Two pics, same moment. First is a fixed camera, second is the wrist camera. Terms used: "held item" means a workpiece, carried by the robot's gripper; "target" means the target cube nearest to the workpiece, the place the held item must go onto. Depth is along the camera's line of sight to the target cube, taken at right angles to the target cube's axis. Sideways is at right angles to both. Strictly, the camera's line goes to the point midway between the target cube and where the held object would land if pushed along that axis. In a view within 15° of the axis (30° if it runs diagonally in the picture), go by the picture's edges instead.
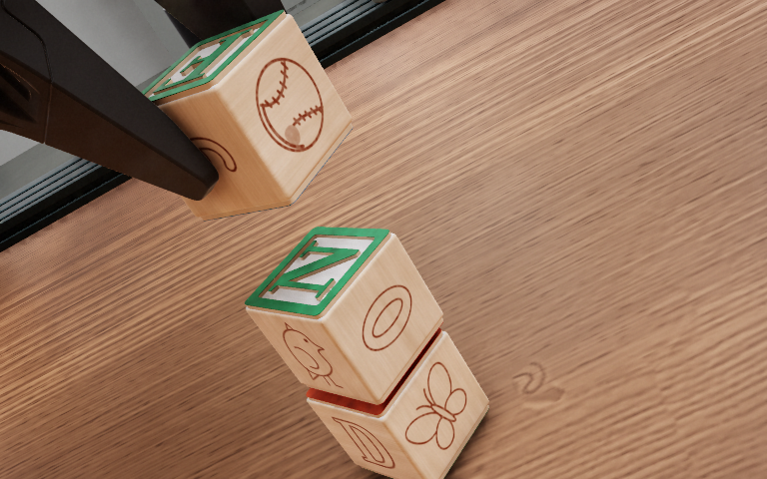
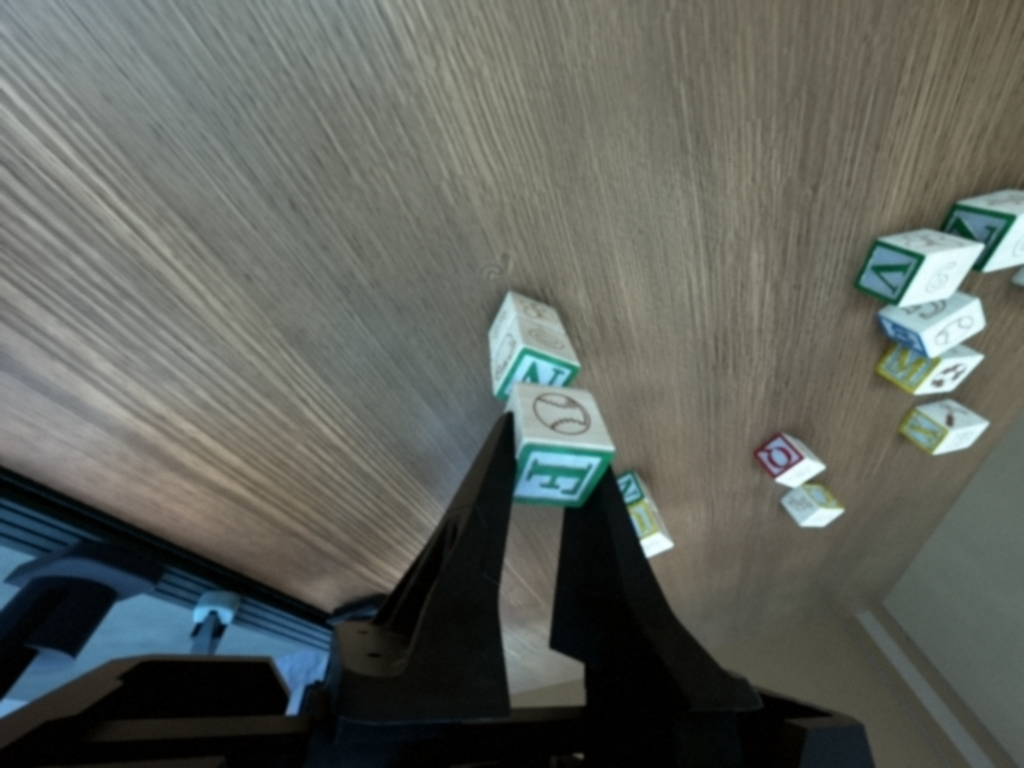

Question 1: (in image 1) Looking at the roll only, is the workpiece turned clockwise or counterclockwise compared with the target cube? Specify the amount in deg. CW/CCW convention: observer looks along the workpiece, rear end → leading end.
11.3° counterclockwise
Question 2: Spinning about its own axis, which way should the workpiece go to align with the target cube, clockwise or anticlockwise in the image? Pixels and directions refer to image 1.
It should go clockwise.
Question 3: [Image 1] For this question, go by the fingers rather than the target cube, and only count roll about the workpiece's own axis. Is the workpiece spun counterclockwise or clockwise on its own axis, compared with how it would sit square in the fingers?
counterclockwise
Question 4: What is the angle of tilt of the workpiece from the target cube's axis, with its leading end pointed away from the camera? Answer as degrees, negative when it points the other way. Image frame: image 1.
-0.6
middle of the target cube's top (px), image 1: (315,267)
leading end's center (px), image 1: (278,173)
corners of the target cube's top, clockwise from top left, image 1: (314,225), (391,228), (317,316), (241,304)
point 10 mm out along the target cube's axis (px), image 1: (293,235)
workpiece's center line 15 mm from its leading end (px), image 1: (241,118)
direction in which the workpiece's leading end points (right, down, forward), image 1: [0.47, 0.75, 0.46]
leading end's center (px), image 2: (541,414)
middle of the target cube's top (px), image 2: (537,382)
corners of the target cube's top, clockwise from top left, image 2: (522,346), (581,367), (549,413), (494,397)
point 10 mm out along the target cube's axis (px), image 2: (540,397)
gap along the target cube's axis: 24.9 mm
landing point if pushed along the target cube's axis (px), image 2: (531,375)
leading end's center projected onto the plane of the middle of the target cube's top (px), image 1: (333,256)
